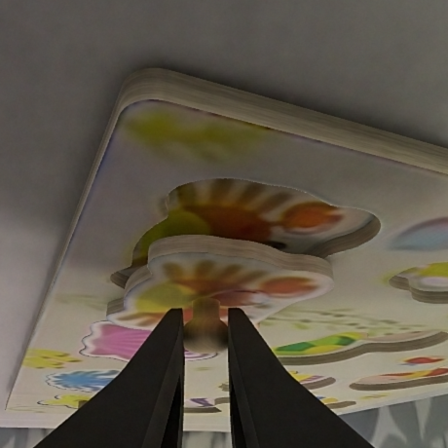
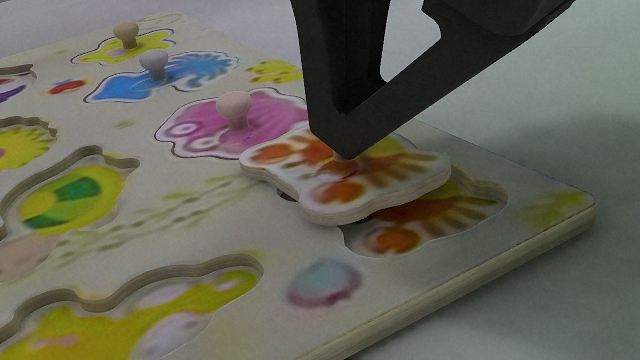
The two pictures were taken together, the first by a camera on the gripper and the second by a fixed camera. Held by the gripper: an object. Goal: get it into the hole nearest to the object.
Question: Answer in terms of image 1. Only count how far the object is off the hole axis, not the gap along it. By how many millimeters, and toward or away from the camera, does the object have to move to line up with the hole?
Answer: 17.8 mm toward the camera.

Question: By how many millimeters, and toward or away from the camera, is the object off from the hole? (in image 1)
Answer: 17.8 mm away from the camera.

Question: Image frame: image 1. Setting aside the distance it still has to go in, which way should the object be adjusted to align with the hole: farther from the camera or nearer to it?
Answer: Nearer

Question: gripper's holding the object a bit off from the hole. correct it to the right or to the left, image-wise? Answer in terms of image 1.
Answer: to the right

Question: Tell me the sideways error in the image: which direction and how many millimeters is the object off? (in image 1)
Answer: Left, 5.4 mm

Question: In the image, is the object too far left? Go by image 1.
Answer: Yes
